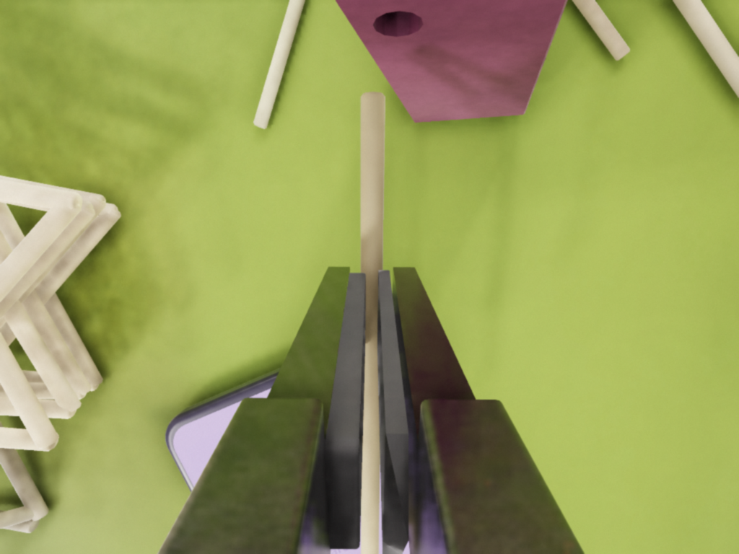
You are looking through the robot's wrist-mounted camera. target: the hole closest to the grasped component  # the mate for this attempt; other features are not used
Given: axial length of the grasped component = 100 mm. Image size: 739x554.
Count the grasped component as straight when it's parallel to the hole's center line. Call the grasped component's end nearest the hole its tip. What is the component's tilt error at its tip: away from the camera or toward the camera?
The tip is off by 7° toward the camera.
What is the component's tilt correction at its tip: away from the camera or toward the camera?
The tip needs 7° away from the camera.
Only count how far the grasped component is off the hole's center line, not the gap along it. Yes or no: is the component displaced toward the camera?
No
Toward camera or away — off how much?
1.9 mm away from the camera.
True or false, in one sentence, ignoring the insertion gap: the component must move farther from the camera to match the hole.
False, it must not move farther from the camera.
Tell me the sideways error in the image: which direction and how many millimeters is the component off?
Left, 4.1 mm
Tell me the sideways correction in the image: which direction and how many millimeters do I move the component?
Right, 4.1 mm
